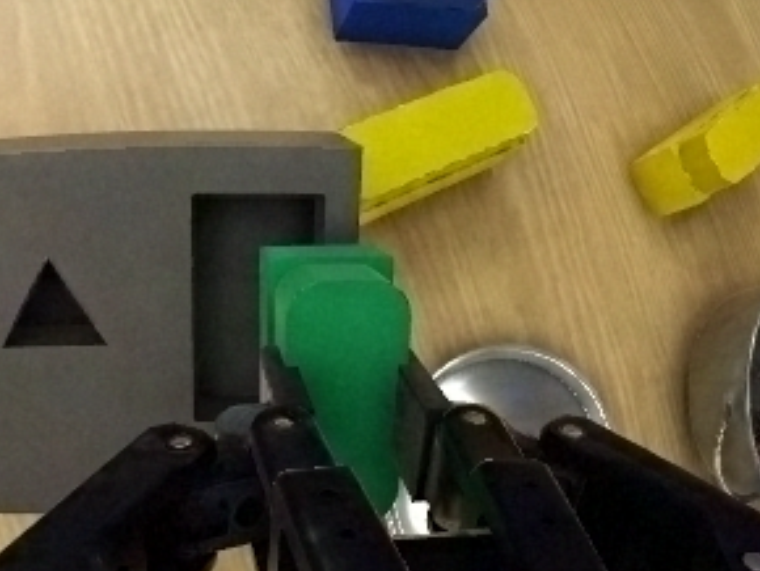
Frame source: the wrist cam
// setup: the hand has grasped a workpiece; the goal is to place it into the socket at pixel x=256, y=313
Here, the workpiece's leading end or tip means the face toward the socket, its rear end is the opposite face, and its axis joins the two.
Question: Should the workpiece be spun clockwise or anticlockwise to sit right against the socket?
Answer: clockwise
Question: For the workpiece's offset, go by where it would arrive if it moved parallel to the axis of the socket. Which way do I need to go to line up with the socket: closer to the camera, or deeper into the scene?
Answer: Closer to the camera.
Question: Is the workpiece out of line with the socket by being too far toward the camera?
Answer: No
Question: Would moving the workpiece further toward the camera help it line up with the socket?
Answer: Yes
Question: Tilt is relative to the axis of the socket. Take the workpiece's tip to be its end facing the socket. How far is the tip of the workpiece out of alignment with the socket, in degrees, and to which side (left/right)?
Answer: 2.3 degrees, left
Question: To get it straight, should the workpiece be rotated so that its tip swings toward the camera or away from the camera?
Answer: Toward the camera
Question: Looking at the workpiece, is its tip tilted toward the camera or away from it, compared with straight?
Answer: away
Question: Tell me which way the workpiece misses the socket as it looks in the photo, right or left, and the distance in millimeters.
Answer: Right, 12.1 millimeters
